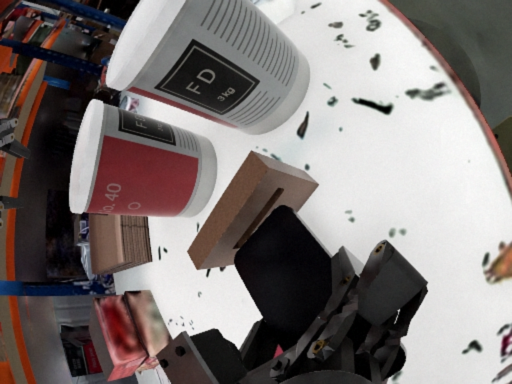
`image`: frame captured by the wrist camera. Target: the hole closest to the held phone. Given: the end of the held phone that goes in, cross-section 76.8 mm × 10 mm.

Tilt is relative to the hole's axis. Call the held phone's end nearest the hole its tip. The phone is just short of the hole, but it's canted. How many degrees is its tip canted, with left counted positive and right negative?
-4°
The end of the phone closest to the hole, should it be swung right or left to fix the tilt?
It should be swung left.
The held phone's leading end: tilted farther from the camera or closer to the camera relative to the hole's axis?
farther
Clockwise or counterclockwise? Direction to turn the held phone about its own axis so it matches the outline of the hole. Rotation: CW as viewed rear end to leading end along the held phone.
counterclockwise
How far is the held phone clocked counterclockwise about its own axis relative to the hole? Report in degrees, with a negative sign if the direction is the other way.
-5
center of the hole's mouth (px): (257, 220)
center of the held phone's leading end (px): (257, 231)
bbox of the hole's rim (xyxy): [231, 187, 285, 249]
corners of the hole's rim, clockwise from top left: (278, 187), (285, 188), (239, 248), (231, 249)
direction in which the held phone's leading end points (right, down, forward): [-0.45, -0.61, 0.65]
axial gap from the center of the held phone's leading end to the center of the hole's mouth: 8.9 mm
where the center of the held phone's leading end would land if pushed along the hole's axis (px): (252, 224)
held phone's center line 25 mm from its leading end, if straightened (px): (273, 251)
